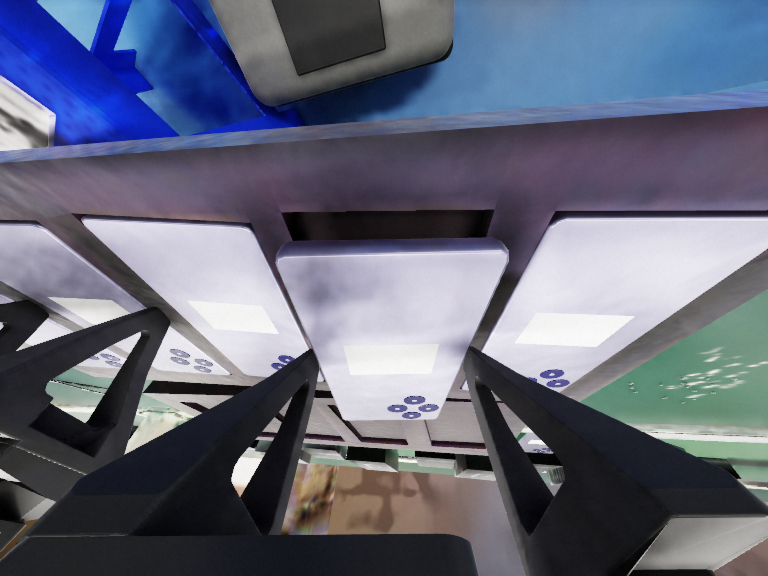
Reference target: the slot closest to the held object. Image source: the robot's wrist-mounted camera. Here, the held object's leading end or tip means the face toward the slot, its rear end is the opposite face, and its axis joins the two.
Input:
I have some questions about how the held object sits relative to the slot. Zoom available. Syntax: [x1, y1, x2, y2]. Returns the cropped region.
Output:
[100, 70, 570, 540]
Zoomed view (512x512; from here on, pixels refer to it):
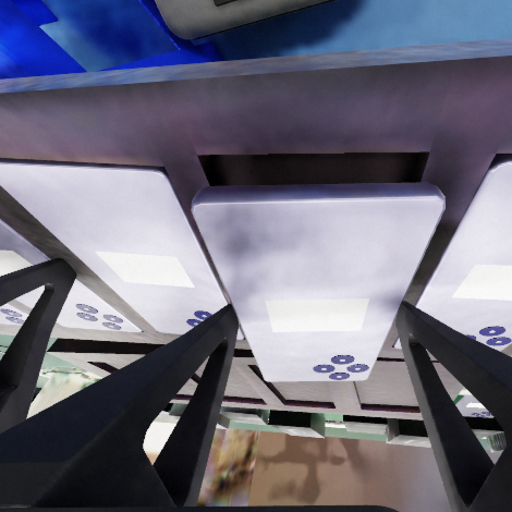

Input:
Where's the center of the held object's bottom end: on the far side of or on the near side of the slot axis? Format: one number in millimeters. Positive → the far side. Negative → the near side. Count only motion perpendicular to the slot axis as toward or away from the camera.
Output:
3

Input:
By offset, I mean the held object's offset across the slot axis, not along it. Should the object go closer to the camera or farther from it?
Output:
Closer

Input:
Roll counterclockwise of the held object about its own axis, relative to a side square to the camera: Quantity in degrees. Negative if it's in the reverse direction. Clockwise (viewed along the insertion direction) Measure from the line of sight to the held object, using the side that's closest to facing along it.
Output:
-1

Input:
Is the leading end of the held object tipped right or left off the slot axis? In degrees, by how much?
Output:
left, 5 deg

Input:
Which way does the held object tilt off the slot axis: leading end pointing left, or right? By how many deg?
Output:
left, 5 deg

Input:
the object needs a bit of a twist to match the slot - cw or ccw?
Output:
ccw

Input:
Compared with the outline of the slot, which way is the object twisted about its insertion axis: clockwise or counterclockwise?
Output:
It's twisted clockwise.

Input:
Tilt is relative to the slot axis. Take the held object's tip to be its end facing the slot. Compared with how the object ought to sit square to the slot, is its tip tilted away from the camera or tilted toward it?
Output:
Away from the camera

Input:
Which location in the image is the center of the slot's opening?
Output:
(316, 287)

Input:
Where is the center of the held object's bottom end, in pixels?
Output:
(316, 315)

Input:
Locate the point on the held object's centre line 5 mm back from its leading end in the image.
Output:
(316, 324)

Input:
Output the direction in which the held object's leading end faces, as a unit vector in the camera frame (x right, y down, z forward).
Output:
[-0.01, -0.69, 0.73]

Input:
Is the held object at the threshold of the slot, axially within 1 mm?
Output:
no

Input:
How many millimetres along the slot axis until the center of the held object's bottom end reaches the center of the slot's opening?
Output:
15 mm

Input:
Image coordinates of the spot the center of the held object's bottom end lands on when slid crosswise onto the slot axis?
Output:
(315, 312)

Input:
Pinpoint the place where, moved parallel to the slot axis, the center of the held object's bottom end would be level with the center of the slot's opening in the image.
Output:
(317, 290)
